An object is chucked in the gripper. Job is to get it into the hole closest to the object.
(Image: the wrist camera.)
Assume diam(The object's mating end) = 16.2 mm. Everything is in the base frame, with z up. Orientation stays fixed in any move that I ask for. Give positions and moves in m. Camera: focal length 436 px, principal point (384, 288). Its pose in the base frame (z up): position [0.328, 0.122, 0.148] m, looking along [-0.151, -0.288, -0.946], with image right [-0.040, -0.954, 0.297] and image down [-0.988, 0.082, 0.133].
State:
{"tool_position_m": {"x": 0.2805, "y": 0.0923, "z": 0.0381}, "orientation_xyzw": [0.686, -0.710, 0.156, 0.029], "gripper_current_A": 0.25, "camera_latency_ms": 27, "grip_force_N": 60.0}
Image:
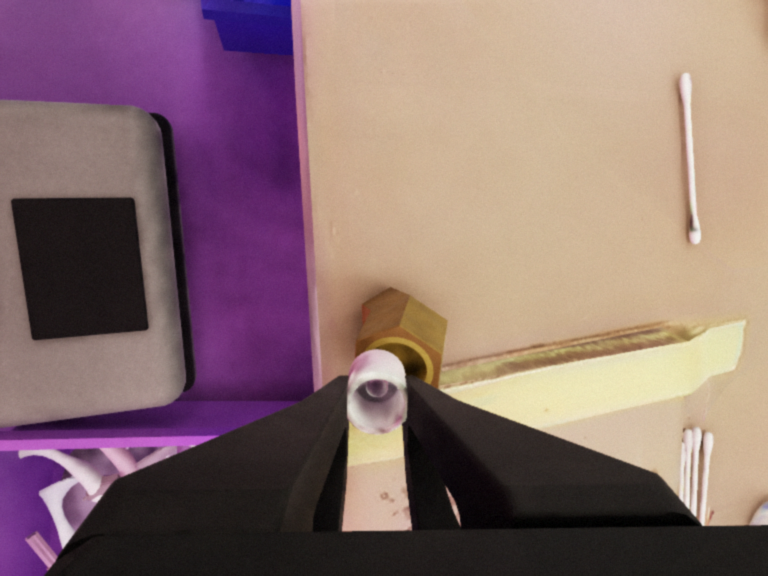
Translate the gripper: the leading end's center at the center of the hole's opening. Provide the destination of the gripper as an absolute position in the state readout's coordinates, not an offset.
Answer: {"x": 0.2810, "y": 0.0859, "z": 0.0368}
